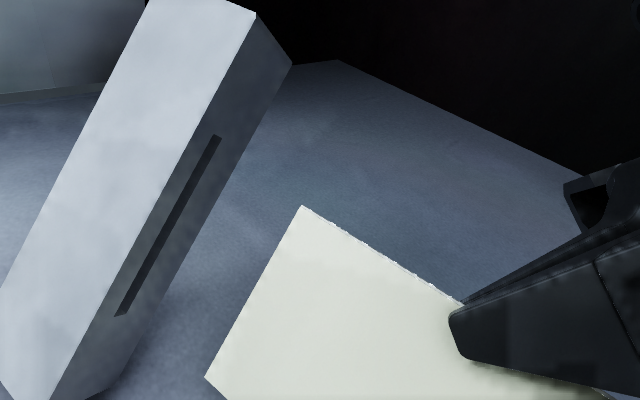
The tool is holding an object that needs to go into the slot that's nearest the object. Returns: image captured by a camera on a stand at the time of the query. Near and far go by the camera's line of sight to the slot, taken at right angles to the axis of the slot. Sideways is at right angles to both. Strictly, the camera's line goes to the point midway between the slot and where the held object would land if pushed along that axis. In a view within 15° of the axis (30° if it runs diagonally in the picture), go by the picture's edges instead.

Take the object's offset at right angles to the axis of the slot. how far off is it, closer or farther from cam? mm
farther, 11 mm
